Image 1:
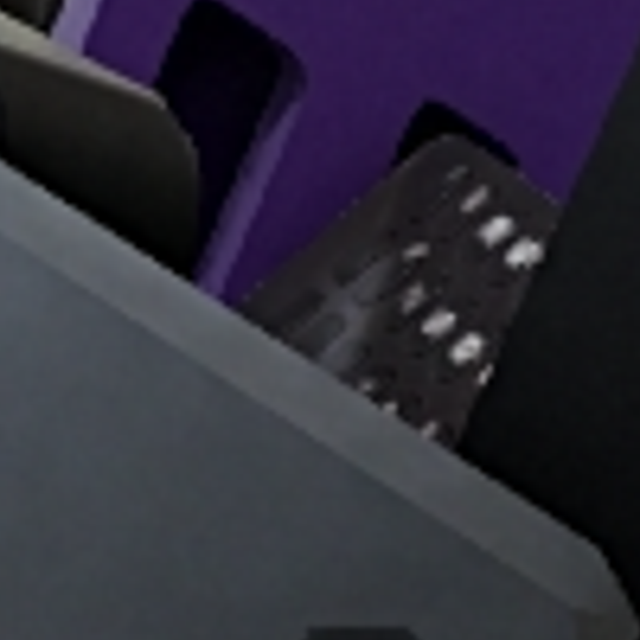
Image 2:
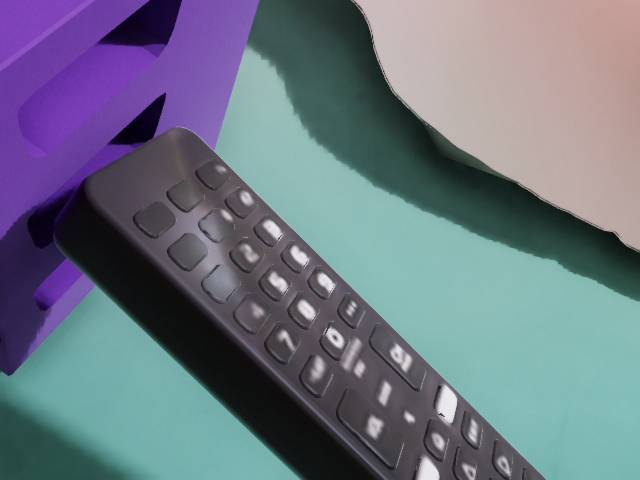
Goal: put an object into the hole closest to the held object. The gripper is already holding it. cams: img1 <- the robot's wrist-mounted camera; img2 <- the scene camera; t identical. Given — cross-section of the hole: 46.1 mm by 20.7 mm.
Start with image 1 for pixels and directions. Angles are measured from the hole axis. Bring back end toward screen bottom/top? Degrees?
Toward screen top, 8°
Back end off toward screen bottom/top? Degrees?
Toward screen bottom, 8°
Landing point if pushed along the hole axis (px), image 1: (352, 257)
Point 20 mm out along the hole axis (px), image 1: (455, 291)
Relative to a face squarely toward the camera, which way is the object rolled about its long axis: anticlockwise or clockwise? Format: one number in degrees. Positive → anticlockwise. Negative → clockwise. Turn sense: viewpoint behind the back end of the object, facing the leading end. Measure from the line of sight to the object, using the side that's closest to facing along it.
-8
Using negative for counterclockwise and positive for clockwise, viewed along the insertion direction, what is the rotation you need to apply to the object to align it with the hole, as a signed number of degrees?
-28°
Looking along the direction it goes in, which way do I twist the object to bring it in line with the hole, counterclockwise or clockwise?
Twist it 28° counterclockwise.
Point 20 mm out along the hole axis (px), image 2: (170, 223)
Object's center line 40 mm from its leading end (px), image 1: (471, 368)
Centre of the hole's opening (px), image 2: (100, 173)
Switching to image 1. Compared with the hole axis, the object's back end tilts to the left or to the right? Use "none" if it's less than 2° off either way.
Right
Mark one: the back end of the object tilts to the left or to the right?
right
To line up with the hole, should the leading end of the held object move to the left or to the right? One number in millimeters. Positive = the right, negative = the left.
10.4
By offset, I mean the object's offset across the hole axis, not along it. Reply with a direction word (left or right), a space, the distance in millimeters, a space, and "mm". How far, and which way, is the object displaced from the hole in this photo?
left 10.4 mm
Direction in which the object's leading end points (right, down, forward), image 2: [-0.71, -0.70, -0.08]
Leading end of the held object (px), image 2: (113, 172)
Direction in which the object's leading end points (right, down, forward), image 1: [-0.40, -0.42, 0.82]
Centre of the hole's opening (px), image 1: (419, 262)
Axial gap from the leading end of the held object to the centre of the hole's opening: 5.6 mm
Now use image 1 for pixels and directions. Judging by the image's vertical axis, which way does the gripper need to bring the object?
Down
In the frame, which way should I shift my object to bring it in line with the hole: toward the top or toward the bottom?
bottom
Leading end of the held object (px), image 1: (361, 264)
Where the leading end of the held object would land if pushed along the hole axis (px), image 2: (92, 158)
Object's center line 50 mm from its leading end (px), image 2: (278, 333)
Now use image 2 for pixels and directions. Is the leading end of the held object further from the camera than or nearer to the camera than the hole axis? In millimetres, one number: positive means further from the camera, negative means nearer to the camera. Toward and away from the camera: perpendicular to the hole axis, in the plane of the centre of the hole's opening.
-10.3
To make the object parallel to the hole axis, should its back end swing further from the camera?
No
